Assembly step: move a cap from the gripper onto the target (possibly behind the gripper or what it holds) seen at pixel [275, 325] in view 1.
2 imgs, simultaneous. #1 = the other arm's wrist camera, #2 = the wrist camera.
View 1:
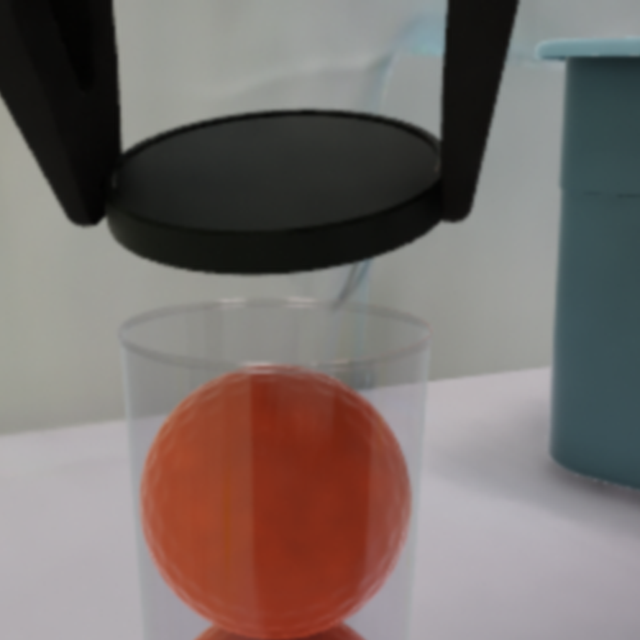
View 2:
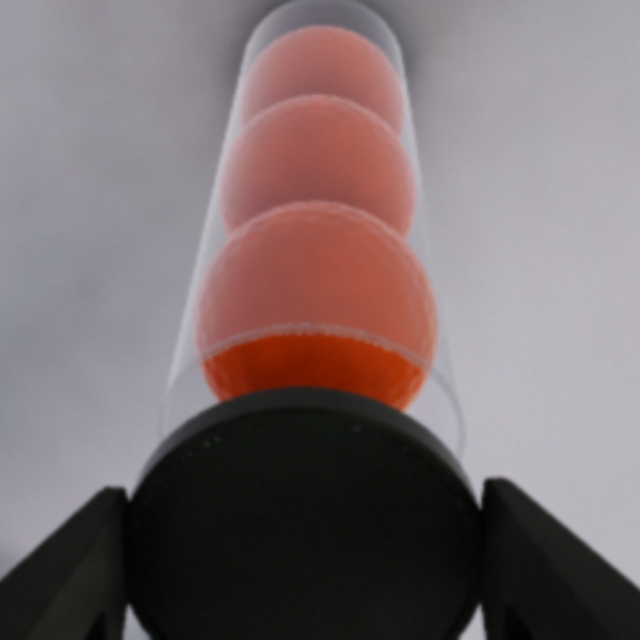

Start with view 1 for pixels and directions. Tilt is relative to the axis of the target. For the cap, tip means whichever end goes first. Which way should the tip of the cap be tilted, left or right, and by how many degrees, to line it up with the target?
Left, 3.9 degrees
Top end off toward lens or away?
toward
